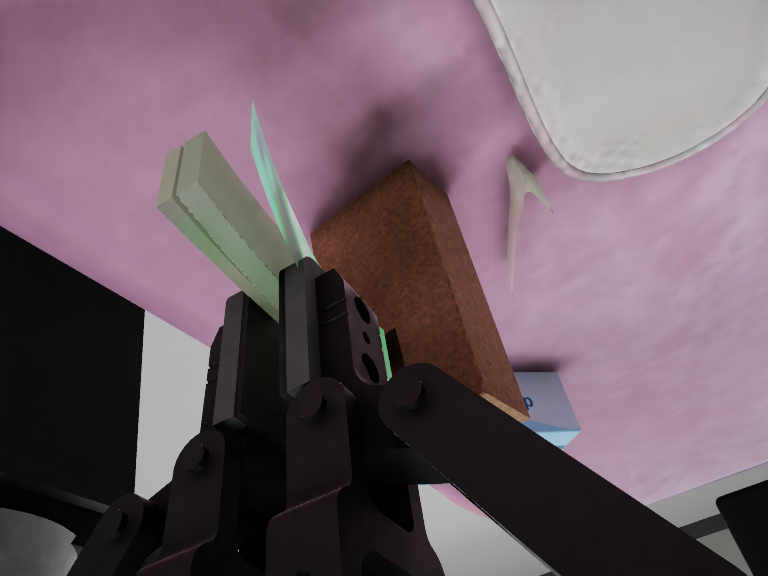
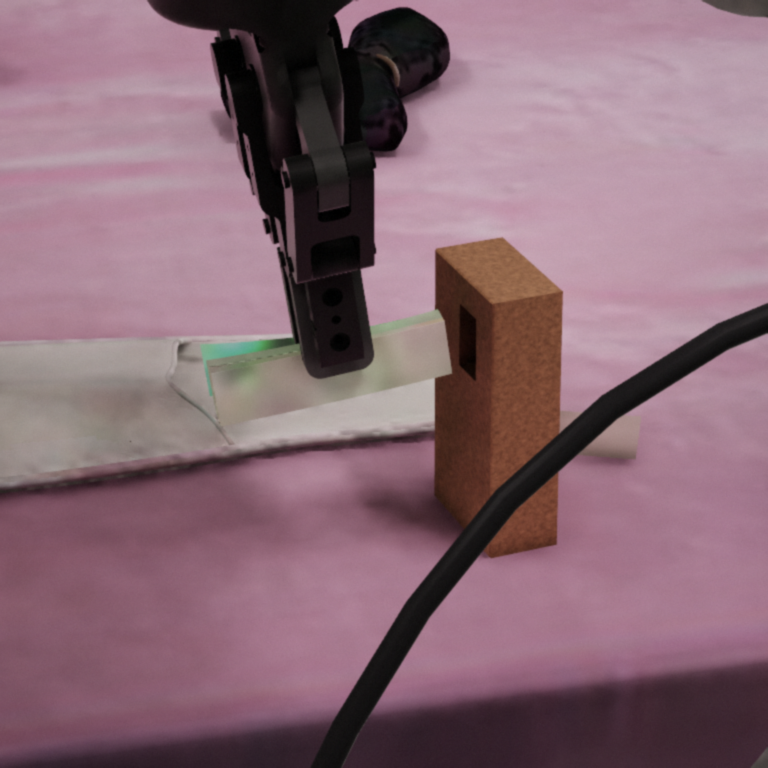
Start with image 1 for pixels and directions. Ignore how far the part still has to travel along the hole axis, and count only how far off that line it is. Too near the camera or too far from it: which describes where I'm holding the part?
Too near the camera.
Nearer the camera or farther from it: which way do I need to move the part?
Farther from it.
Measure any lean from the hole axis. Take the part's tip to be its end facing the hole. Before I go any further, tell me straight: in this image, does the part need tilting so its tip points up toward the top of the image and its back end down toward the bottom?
Yes
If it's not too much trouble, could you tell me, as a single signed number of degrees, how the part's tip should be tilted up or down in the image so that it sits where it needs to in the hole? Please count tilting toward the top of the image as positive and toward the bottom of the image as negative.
+13°
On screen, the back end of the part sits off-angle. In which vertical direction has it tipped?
Up
